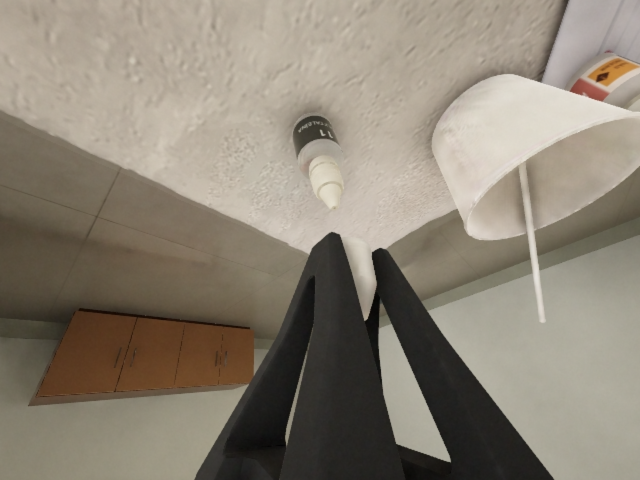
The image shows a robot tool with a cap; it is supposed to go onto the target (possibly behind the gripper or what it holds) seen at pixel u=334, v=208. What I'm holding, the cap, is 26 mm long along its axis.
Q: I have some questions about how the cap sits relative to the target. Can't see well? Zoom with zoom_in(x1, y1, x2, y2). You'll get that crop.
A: zoom_in(290, 190, 390, 290)
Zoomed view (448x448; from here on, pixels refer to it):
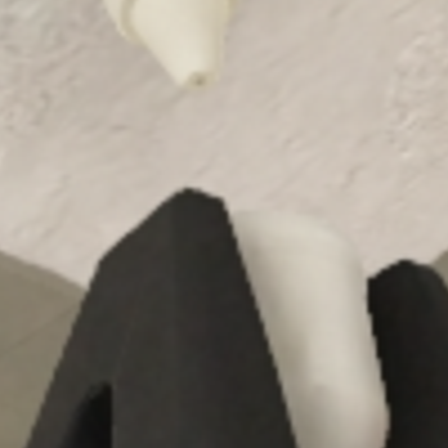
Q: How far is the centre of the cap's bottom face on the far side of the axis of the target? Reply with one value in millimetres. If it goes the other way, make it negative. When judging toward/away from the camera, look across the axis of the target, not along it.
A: 5.4
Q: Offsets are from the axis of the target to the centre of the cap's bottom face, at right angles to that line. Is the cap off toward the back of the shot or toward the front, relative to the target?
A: Toward the back
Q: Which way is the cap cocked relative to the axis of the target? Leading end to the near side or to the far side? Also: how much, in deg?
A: 0°
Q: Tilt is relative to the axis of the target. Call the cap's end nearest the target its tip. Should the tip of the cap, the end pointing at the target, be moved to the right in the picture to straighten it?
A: No
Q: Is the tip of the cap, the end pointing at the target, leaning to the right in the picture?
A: Yes
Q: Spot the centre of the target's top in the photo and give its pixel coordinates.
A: (199, 81)
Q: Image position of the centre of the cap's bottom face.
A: (246, 274)
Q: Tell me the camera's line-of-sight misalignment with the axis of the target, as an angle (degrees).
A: 48°
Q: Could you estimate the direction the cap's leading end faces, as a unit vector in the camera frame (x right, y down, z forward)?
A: [-0.05, -0.82, 0.56]
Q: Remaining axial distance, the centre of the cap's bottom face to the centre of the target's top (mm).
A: 17.6 mm
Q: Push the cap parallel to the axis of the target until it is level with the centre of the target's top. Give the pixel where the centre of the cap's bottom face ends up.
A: (205, 119)
